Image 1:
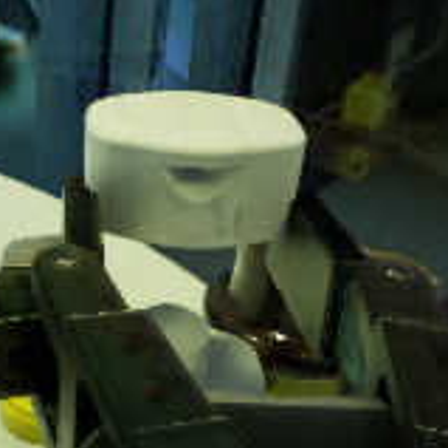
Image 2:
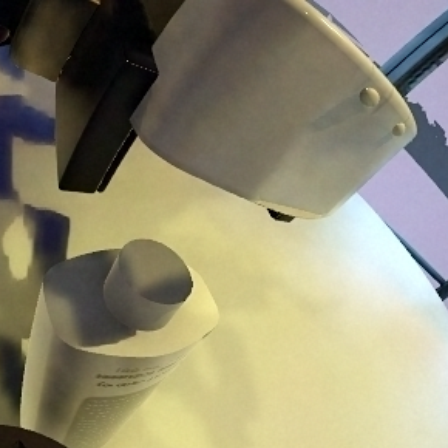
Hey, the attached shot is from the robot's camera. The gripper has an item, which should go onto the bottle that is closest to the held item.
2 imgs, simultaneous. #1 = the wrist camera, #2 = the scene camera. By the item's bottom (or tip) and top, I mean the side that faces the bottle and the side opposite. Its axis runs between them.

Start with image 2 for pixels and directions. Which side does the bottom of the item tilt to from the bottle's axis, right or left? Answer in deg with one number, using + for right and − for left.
1
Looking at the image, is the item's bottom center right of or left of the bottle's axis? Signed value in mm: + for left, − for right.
-0.3
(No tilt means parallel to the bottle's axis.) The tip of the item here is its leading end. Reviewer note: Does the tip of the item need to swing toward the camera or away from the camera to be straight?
The tip needs to swing 2° away from the camera.
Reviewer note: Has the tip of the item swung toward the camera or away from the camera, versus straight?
The tip has swung 2° toward the camera.
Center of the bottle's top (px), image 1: (172, 326)
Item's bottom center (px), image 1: (184, 209)
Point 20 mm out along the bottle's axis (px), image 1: (179, 256)
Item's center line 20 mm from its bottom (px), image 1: (192, 130)
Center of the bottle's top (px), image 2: (157, 269)
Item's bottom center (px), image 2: (246, 155)
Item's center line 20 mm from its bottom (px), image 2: (326, 64)
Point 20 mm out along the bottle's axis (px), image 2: (206, 202)
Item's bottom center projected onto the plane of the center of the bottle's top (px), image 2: (157, 271)
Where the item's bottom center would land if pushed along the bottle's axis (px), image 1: (172, 325)
